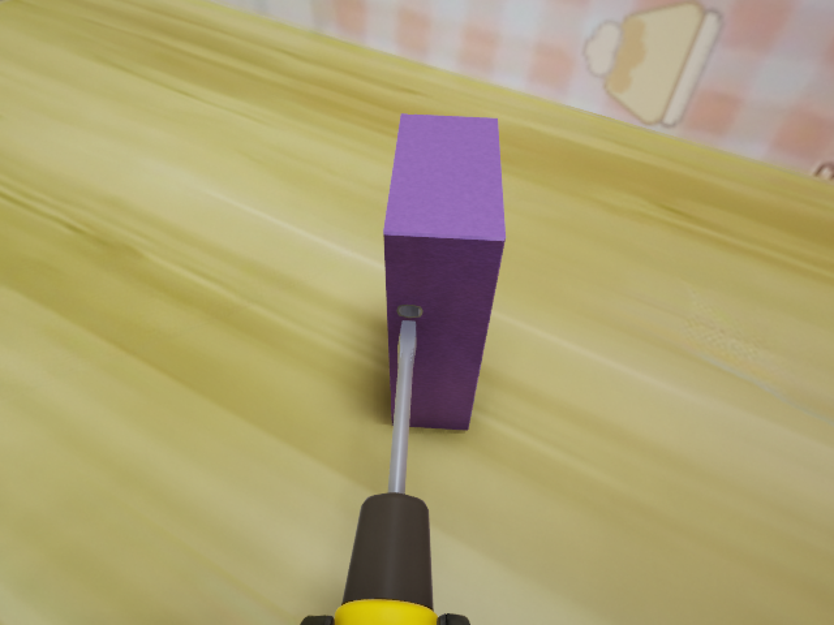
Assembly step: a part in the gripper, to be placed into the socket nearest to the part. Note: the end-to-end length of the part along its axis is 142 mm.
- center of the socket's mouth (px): (409,311)
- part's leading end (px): (408,321)
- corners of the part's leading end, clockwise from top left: (401,319), (416,320), (416,323), (401,322)
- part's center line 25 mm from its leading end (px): (402,409)
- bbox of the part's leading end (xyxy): [401, 319, 416, 323]
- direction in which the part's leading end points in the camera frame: [0.05, -0.75, 0.66]
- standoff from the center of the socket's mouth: 6.3 mm
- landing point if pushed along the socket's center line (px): (410,302)
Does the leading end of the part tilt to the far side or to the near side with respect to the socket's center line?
far side
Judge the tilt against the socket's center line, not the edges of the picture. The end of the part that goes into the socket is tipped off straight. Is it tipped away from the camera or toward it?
away
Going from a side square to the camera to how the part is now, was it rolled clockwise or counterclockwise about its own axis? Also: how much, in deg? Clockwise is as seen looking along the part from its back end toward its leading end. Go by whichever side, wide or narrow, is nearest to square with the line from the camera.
Hard to tell from this view: probably between 3 degrees clockwise and 26 degrees counterclockwise. A closer look or another angle would help.
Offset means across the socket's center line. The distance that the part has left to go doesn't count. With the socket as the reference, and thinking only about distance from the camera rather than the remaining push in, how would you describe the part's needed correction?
Further from the camera
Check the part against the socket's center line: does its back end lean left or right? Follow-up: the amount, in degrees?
1 degree right
